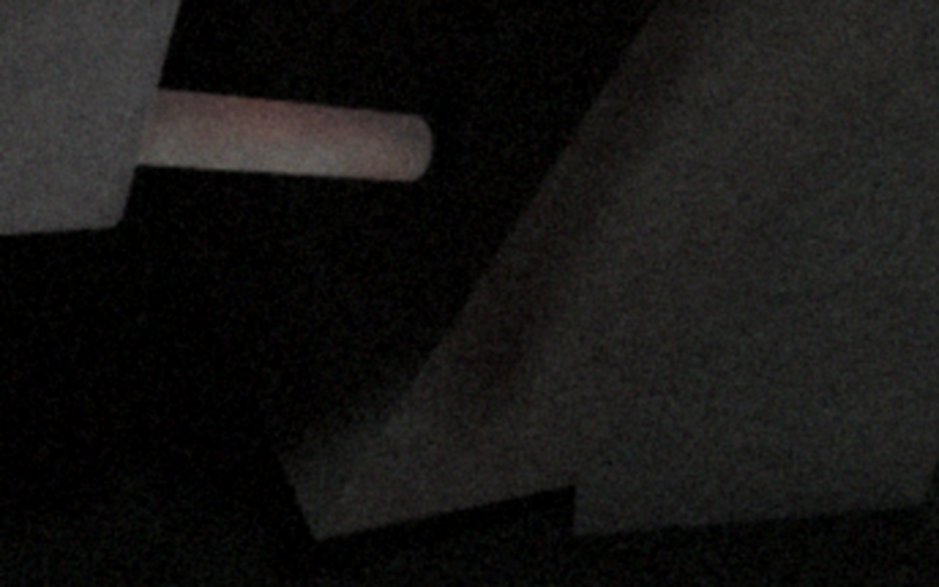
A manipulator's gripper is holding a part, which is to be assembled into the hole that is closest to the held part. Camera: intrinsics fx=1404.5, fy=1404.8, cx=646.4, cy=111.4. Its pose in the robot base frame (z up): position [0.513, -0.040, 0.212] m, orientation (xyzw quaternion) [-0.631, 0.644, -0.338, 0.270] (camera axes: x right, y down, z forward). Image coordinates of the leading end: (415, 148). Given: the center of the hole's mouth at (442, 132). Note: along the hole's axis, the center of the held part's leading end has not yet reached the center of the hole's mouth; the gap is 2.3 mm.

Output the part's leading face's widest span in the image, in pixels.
66 px

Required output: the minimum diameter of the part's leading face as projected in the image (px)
40 px

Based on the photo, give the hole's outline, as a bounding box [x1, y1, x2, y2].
[419, 92, 466, 173]

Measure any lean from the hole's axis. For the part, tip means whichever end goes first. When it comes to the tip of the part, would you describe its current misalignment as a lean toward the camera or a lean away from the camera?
Away

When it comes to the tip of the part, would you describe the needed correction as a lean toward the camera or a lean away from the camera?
Toward

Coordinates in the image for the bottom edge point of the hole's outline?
(441, 173)

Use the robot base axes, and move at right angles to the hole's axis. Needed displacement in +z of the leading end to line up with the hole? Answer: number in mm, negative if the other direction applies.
2.0

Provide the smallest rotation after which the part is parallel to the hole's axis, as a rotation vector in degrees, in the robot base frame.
[-4, -2, 0]

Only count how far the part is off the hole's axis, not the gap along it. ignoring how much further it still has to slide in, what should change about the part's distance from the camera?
make it closer

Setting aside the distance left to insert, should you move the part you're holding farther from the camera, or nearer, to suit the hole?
Nearer

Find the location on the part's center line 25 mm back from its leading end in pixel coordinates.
(191, 129)

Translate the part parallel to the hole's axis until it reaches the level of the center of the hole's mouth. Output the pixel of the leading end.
(433, 148)

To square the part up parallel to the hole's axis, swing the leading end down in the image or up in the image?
Up

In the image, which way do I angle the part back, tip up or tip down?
Tip up

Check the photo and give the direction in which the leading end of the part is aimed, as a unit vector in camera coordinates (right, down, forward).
[0.69, 0.09, 0.72]

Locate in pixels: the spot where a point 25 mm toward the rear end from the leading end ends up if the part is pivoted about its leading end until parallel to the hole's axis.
(184, 148)

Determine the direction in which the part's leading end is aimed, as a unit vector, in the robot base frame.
[0.46, -0.76, -0.46]
